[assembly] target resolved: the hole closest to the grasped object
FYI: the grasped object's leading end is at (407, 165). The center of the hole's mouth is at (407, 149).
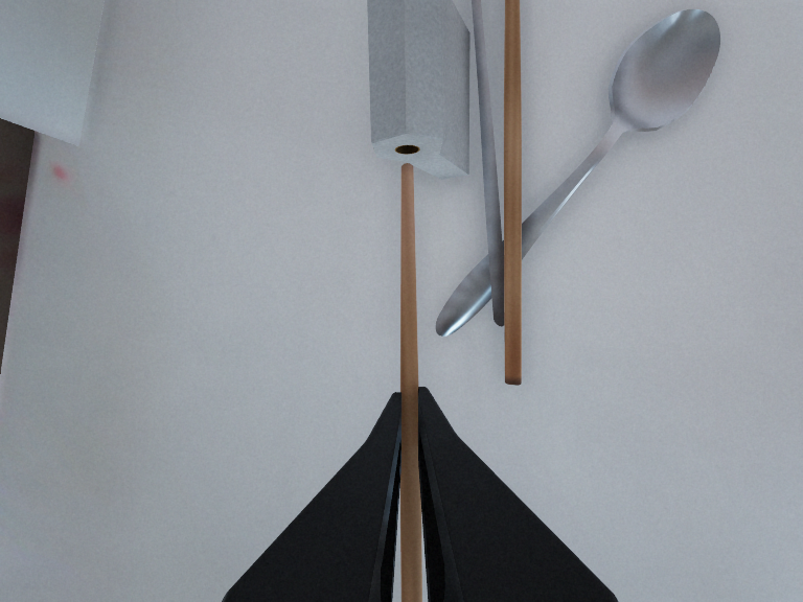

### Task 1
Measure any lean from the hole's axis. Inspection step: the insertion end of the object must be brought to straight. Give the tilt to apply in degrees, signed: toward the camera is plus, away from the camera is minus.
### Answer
7°
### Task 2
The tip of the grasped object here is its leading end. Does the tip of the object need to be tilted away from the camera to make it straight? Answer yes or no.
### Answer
no
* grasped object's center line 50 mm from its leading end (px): (408, 301)
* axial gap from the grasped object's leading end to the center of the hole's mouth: 5.3 mm
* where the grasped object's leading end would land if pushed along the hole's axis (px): (407, 150)
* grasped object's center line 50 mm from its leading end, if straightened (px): (409, 300)
